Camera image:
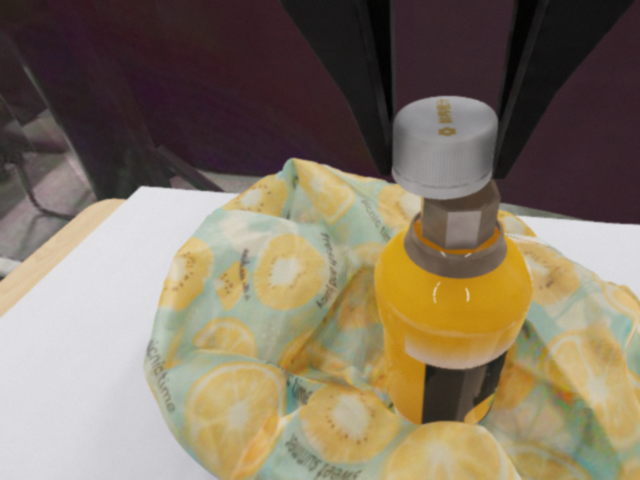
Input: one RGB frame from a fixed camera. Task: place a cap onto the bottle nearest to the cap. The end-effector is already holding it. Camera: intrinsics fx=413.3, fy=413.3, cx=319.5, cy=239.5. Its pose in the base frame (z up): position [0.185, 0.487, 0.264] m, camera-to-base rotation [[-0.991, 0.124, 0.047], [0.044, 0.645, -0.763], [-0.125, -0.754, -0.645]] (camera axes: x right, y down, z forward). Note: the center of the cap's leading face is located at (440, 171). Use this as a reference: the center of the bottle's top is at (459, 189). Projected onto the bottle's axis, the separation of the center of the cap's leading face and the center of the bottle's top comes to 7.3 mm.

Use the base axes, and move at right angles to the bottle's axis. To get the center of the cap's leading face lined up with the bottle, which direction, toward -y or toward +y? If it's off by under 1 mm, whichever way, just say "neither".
+y

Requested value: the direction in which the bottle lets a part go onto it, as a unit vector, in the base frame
[0.00, 0.00, -1.00]

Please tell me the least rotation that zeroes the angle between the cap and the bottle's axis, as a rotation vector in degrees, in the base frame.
[1, 0, 0]

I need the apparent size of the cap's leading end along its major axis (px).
99

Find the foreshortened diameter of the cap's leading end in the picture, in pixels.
53

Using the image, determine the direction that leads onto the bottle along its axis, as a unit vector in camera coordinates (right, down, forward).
[0.12, 0.75, 0.64]

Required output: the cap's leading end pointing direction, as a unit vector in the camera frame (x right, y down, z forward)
[0.13, 0.74, 0.66]

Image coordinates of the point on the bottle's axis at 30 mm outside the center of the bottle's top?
(469, 103)

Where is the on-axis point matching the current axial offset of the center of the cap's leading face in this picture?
(461, 171)

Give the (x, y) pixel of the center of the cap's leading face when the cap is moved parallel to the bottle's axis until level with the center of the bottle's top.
(439, 189)
